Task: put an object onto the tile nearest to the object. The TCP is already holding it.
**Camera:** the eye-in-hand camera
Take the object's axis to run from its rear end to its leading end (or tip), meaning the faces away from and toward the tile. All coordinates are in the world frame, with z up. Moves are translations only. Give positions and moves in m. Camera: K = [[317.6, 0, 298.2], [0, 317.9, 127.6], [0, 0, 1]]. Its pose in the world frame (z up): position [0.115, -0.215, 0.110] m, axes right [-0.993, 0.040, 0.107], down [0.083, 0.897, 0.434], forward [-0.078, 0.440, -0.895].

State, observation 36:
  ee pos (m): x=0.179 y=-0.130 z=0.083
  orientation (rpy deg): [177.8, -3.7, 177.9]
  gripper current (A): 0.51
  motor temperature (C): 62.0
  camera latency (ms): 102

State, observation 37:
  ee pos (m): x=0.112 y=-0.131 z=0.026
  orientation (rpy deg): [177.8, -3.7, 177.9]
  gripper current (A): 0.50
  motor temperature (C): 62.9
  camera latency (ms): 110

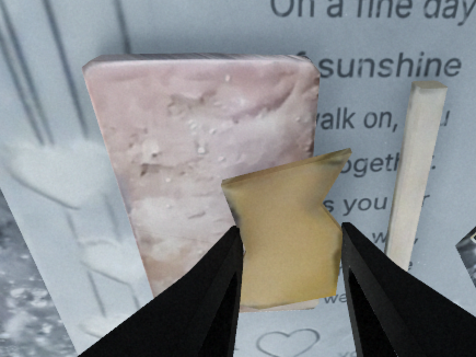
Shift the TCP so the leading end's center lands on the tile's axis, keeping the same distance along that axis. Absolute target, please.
x=0.131 y=-0.137 z=0.026
